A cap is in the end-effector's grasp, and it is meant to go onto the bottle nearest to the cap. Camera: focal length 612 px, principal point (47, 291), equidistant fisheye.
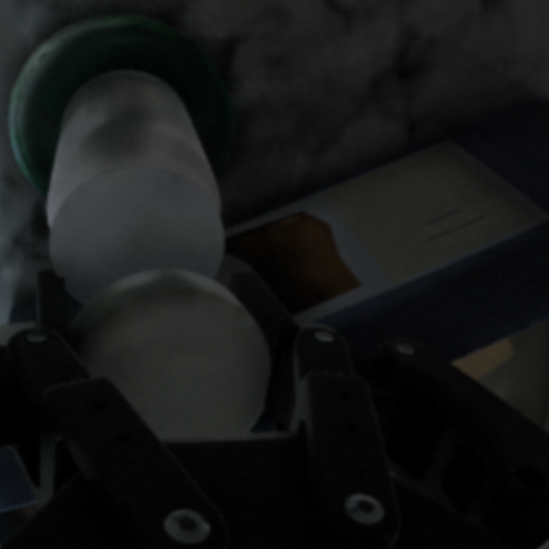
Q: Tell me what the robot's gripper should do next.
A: Tilt the cap's back end 8° left and 12° farther from the camera, pivoting on its leading end. Shift the cap 2.8 mm left and 23.8 mm closer to the camera. Then push it straight on.

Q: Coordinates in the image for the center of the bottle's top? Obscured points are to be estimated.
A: (137, 248)

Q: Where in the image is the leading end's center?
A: (159, 364)

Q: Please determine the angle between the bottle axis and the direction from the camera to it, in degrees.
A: 30°

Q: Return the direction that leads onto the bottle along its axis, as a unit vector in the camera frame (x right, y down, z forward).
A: [0.08, -0.56, 0.83]

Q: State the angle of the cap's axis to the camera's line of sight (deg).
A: 30°

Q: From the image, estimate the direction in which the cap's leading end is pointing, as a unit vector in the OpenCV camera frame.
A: [-0.03, -0.35, 0.93]

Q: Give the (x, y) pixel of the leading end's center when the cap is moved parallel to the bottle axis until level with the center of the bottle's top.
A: (155, 324)
